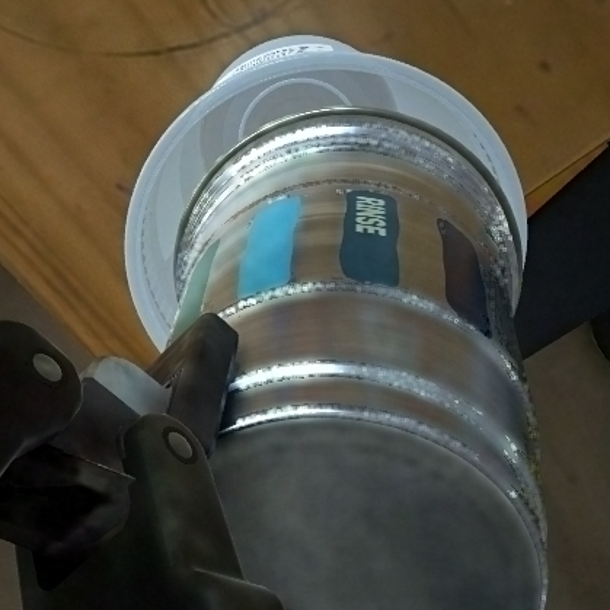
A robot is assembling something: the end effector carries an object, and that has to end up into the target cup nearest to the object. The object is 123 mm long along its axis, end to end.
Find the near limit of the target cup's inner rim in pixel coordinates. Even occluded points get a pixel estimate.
(280, 70)
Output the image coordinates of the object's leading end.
(342, 277)
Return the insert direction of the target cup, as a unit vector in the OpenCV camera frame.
[0.03, -0.44, 0.90]
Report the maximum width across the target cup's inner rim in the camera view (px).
384 px
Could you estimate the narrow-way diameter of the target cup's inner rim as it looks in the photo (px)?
353 px
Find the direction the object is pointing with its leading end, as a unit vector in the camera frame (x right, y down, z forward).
[0.14, -0.45, 0.88]
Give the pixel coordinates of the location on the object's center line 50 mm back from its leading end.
(339, 364)
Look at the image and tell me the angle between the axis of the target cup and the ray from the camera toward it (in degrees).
23 degrees
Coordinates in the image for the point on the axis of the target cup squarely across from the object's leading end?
(327, 275)
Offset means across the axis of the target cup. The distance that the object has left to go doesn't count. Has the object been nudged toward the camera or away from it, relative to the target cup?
Away from it
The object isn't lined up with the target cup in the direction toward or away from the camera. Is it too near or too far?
Too far
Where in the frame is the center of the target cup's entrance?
(323, 259)
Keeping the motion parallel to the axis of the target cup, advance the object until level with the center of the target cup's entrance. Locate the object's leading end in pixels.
(338, 261)
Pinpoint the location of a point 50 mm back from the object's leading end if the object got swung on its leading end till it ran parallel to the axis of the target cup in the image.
(363, 363)
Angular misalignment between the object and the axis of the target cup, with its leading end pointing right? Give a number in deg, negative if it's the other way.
+6
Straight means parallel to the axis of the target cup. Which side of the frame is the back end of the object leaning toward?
Left
